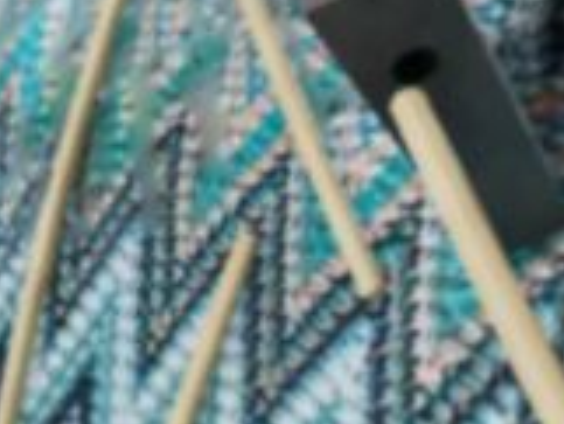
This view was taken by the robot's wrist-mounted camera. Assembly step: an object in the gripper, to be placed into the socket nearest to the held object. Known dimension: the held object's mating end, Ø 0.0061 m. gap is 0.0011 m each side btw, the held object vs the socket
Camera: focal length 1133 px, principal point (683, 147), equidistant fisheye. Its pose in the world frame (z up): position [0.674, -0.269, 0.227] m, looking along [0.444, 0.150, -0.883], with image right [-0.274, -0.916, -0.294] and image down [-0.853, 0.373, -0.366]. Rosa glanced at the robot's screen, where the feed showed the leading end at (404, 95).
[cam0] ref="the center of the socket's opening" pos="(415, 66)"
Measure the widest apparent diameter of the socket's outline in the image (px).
51 px

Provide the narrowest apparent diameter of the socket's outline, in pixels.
31 px

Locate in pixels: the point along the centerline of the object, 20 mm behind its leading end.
(455, 201)

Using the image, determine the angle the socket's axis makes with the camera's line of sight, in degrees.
52.6°

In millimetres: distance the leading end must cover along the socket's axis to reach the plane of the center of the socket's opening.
6.1 mm

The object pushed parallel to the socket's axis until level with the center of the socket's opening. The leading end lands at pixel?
(393, 67)

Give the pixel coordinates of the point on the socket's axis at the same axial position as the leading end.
(427, 94)

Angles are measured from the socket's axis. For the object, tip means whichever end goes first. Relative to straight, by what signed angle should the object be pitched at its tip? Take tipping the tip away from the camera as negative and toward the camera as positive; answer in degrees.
-9.7°

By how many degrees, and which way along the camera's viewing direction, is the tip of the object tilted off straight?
9.7° toward the camera

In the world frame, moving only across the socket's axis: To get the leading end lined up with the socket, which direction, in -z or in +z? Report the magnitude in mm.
-z, 3.1 mm

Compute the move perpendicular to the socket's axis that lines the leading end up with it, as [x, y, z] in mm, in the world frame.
[0.5, -2.6, -3.1]

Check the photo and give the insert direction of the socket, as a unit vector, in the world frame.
[0.98, 0.18, 0.00]

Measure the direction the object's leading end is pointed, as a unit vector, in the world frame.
[0.97, 0.17, 0.17]

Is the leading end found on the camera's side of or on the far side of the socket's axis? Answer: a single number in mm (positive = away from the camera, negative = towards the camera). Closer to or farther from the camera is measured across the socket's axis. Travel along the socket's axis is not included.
-2.1

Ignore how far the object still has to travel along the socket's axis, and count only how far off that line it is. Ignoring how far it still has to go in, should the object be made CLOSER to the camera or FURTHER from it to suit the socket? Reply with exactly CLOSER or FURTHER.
FURTHER
